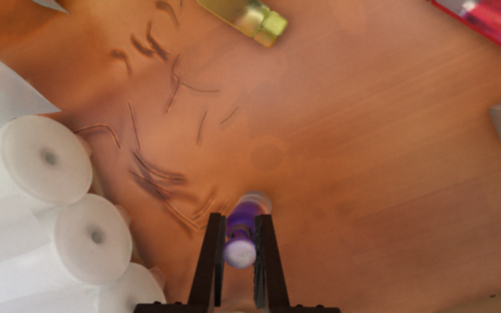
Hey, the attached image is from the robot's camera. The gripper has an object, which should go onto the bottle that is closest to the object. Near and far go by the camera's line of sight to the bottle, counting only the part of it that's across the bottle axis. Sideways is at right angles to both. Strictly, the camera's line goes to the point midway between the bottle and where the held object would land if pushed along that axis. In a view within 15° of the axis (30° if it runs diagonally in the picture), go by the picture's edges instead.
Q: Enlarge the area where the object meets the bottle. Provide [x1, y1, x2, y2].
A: [190, 190, 290, 290]
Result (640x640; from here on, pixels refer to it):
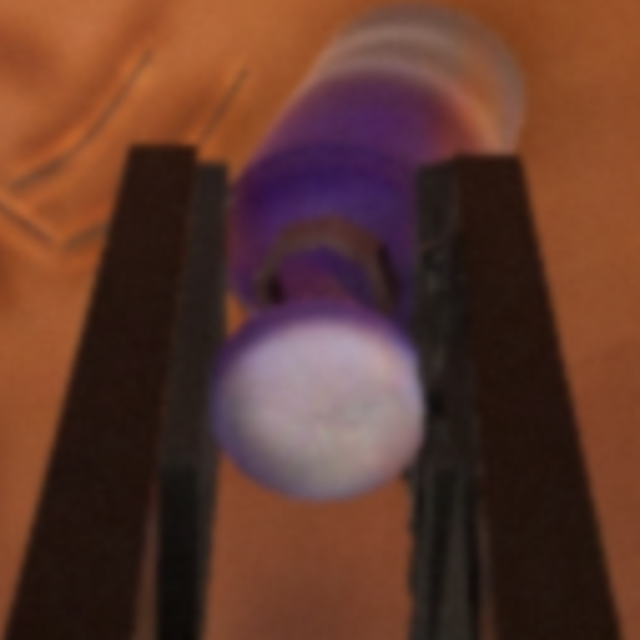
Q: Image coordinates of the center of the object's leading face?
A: [319, 377]
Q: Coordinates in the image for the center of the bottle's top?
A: [321, 297]
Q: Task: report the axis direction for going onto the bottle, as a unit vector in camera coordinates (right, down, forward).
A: [0.19, -0.26, 0.95]
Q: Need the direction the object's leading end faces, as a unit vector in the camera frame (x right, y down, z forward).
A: [-0.02, -0.25, 0.97]
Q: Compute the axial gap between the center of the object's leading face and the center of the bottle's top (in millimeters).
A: 19 mm
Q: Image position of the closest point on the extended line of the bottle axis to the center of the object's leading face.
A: [272, 401]
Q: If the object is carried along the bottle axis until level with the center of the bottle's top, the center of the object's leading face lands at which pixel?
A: [364, 274]
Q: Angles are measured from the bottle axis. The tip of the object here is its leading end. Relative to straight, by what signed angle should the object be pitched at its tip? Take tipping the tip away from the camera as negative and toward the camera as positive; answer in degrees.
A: +6°
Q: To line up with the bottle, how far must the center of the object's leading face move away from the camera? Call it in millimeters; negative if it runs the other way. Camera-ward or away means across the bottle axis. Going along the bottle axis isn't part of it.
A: 4
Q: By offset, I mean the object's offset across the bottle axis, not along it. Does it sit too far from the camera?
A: No.
